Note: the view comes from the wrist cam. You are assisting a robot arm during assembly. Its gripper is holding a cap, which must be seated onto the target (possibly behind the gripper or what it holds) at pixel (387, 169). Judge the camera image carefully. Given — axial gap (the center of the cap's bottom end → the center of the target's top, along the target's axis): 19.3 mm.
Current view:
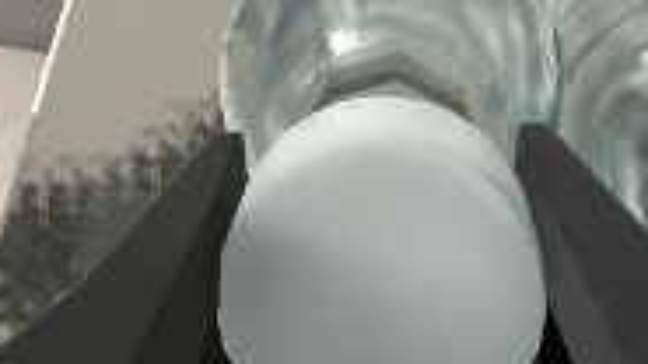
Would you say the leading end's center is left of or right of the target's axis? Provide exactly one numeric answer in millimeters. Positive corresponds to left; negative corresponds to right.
0

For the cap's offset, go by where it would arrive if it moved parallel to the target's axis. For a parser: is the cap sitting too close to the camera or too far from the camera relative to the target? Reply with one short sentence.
It is too far from the camera.

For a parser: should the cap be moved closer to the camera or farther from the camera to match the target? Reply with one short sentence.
It should be moved closer to the camera.
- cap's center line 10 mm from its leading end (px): (381, 283)
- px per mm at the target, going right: 8.8
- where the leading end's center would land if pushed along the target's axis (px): (388, 182)
